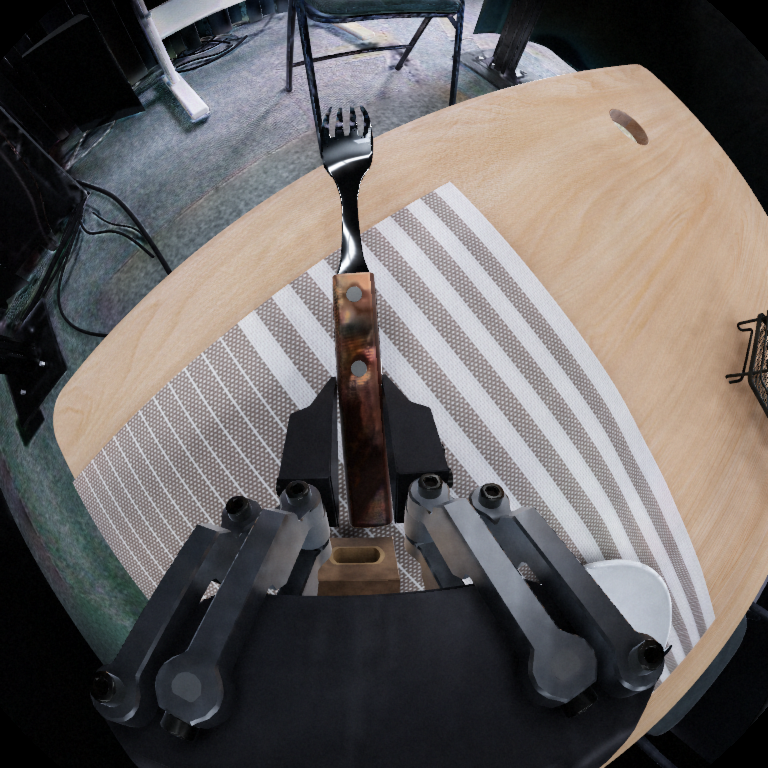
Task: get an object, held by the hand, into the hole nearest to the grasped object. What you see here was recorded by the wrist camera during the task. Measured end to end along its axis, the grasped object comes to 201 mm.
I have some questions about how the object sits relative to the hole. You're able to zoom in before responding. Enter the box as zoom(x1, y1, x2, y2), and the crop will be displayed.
zoom(250, 370, 480, 600)
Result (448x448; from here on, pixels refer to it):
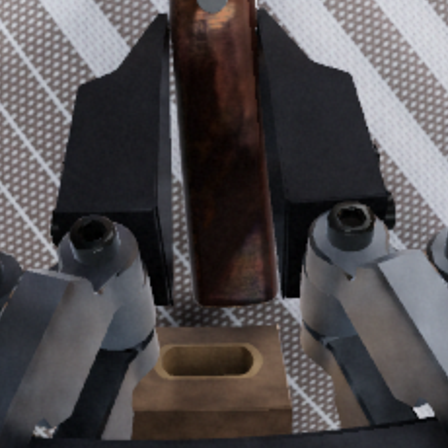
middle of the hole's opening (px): (207, 360)
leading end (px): (236, 301)
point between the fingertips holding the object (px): (214, 18)
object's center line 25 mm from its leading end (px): (227, 191)
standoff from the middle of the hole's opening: 9 mm
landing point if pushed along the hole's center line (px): (237, 337)
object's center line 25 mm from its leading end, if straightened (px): (234, 193)

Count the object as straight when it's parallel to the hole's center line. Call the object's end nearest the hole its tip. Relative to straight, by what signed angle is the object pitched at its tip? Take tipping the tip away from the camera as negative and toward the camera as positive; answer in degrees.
+4°

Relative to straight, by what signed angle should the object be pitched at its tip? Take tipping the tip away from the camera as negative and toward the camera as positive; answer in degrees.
-4°

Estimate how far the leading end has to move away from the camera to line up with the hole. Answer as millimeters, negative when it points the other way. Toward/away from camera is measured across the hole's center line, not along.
-8
